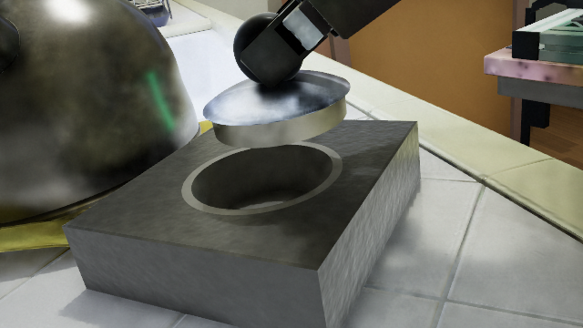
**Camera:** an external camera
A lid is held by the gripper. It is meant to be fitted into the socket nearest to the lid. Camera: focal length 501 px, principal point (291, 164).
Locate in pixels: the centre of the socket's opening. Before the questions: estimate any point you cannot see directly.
(261, 173)
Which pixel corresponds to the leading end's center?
(280, 120)
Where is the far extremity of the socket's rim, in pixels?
(258, 147)
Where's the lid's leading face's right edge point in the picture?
(345, 107)
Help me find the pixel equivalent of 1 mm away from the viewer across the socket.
0.8
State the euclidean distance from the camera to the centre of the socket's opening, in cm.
26.7 cm
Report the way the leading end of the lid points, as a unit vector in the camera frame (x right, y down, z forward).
[0.17, 0.89, 0.41]
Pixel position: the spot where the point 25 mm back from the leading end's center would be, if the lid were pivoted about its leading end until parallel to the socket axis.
(272, 72)
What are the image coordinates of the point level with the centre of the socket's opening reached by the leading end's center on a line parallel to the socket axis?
(288, 167)
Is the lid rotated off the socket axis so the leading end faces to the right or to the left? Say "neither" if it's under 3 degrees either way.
neither
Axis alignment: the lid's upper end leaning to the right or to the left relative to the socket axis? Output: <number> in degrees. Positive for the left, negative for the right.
+1
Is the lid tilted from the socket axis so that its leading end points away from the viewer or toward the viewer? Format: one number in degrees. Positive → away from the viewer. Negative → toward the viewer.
0
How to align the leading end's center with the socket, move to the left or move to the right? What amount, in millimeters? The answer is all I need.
left, 15 mm
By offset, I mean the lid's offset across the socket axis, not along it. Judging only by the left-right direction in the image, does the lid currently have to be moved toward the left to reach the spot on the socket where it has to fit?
Yes
